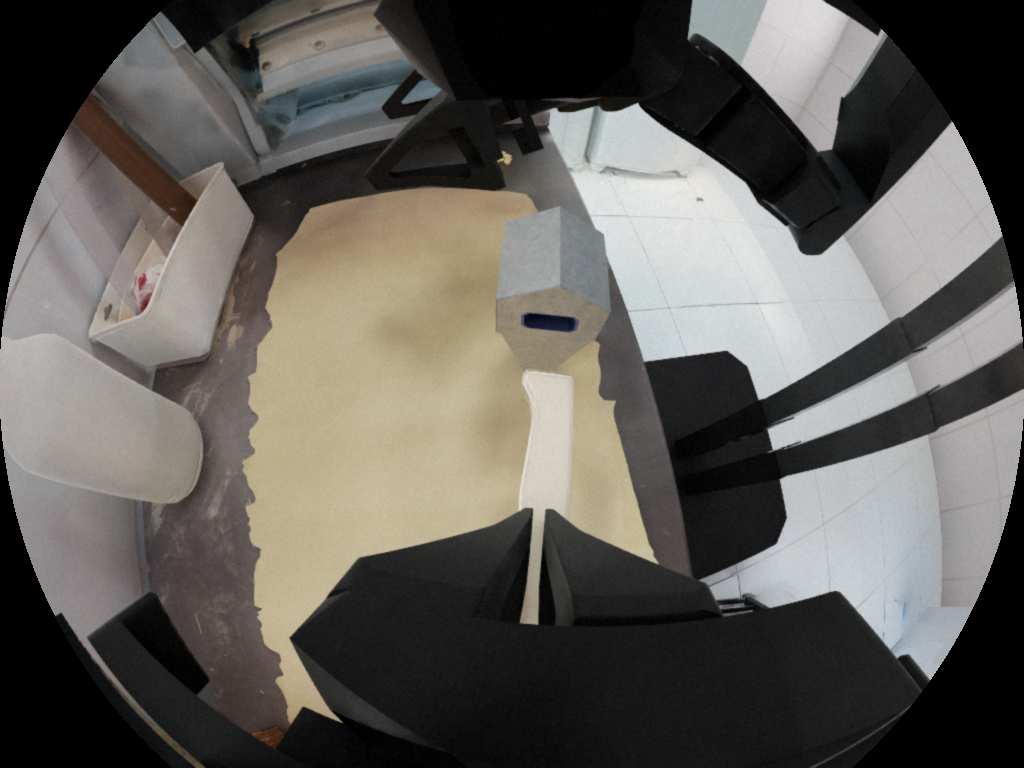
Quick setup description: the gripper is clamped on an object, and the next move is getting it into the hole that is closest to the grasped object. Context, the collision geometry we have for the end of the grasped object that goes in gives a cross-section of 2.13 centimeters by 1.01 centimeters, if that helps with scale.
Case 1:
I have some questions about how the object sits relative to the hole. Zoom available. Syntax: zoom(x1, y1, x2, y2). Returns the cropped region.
zoom(370, 230, 740, 600)
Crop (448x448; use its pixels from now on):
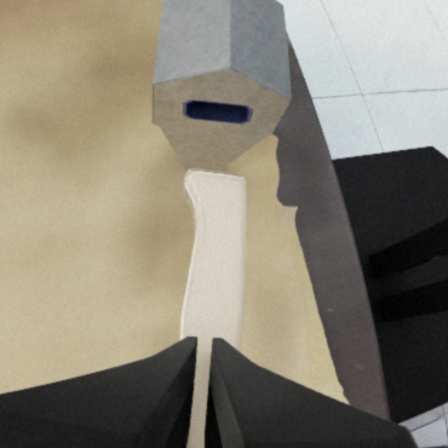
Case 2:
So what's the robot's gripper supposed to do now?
Tilt the object's rear end 6.5 degrees away from the camera, pivoting on its leading end. Roll it 2.5 degrees counterclockwise, as seen from its rear end. Move the object 3 mm away from the camera. Then slide it straight in.
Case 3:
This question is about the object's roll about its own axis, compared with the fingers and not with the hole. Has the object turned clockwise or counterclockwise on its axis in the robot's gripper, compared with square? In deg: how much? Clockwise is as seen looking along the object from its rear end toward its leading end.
clockwise, 9.7 degrees
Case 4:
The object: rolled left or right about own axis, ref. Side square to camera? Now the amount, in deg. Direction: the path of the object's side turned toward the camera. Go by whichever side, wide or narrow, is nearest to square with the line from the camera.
right, 9.5 degrees
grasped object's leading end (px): (215, 175)
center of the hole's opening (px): (217, 112)
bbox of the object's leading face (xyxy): [187, 166, 243, 183]
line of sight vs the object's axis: 61.3 degrees
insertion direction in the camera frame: [0.08, -0.93, 0.35]
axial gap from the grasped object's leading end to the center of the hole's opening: 27 mm
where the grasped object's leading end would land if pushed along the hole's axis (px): (218, 107)
